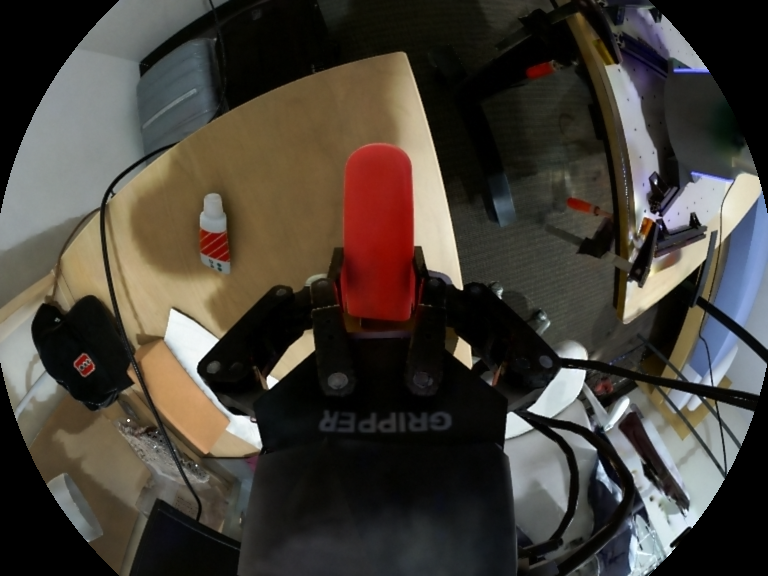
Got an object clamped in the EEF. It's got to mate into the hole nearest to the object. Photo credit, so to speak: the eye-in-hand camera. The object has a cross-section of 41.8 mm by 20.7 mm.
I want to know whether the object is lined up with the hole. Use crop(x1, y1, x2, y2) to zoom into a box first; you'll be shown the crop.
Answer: crop(230, 130, 500, 400)
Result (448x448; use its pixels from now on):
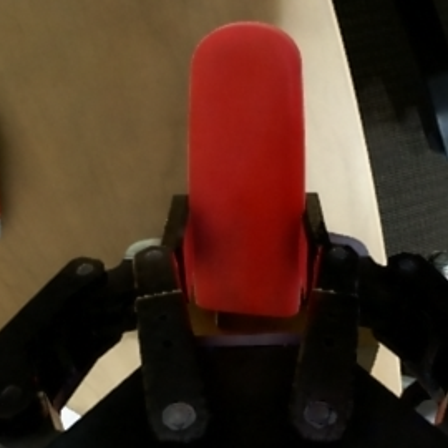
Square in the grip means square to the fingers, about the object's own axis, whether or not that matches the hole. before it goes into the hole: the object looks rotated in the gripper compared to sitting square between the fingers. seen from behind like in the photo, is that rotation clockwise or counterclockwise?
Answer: clockwise
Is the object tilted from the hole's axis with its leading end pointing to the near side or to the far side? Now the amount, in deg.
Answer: Near side, 4°
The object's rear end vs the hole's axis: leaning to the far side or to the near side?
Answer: Far side
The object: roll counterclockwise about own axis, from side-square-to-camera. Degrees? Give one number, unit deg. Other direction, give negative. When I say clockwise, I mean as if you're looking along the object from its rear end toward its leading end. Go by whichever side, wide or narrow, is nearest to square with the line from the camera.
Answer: -9
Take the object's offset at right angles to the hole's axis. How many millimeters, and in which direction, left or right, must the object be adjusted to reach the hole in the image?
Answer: 9 mm, right
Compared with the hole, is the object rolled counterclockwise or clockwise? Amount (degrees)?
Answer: Clockwise, 11°
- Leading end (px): (248, 296)
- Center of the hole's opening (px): (270, 308)
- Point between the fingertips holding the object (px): (246, 213)
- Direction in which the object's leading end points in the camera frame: [0.00, 0.80, 0.60]
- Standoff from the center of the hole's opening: 5 mm
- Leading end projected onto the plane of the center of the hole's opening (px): (248, 305)
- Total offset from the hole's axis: 9 mm
